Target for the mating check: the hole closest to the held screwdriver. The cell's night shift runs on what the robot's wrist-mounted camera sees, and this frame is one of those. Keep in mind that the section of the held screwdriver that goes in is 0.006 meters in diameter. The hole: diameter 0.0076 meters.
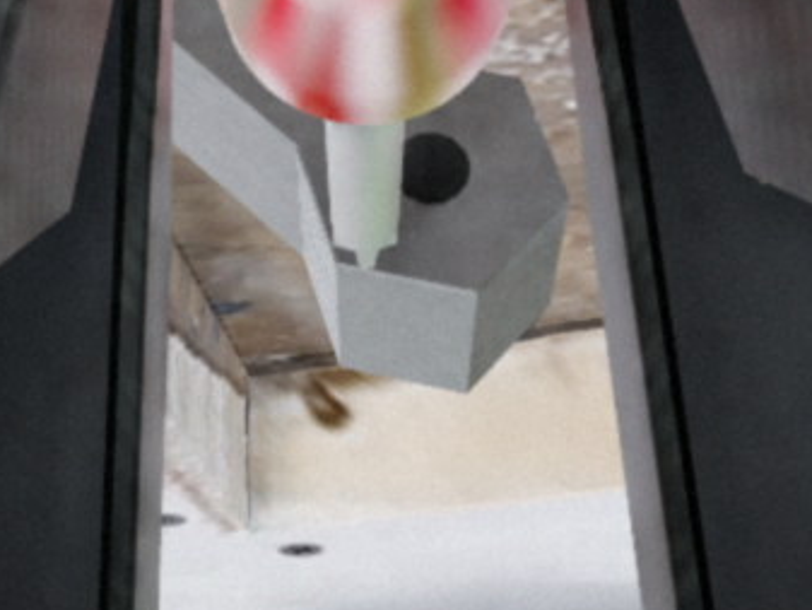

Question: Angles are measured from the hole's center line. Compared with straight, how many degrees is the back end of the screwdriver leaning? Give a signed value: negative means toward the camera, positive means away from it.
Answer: -11°
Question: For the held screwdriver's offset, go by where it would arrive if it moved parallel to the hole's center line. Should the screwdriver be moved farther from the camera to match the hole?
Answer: Yes
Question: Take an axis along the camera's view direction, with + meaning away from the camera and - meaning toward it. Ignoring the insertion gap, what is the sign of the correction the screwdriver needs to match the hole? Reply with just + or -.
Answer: +
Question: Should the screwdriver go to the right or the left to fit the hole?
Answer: It should go to the right.
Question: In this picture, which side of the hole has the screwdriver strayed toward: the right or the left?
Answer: It has strayed toward the left.
